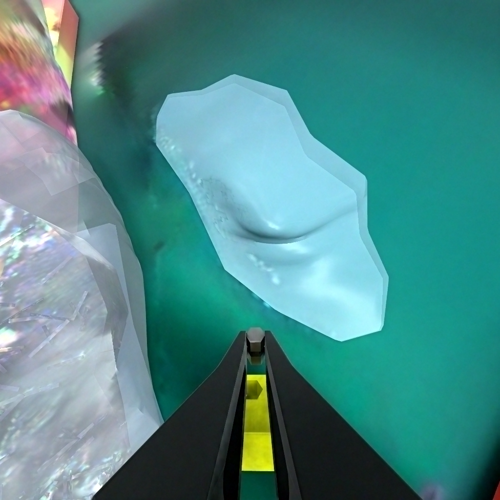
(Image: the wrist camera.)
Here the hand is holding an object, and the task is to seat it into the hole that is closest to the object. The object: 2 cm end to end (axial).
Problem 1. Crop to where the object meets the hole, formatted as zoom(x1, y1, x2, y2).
zoom(170, 300, 320, 450)
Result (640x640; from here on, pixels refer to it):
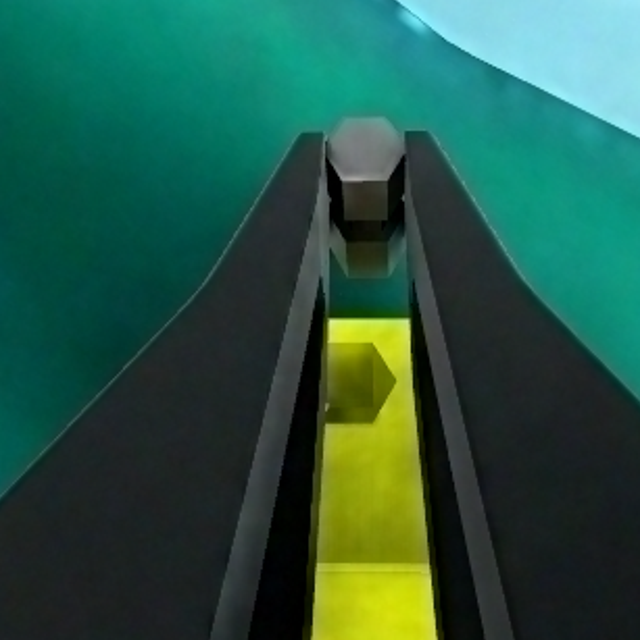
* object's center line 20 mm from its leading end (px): (364, 144)
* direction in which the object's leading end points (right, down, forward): [0.04, 0.86, 0.51]
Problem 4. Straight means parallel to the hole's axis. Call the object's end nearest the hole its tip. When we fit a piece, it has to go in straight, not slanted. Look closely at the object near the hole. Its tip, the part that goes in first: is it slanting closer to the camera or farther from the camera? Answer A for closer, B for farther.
B
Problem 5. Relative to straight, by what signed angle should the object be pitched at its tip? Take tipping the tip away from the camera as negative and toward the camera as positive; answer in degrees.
+15°
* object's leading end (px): (368, 246)
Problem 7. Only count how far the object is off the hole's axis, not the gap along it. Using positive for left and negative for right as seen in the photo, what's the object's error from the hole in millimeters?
-3.1 mm
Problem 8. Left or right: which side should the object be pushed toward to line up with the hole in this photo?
left
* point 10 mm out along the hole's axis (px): (345, 321)
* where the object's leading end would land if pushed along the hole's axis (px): (371, 383)
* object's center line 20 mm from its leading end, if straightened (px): (364, 111)
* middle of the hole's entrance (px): (347, 380)
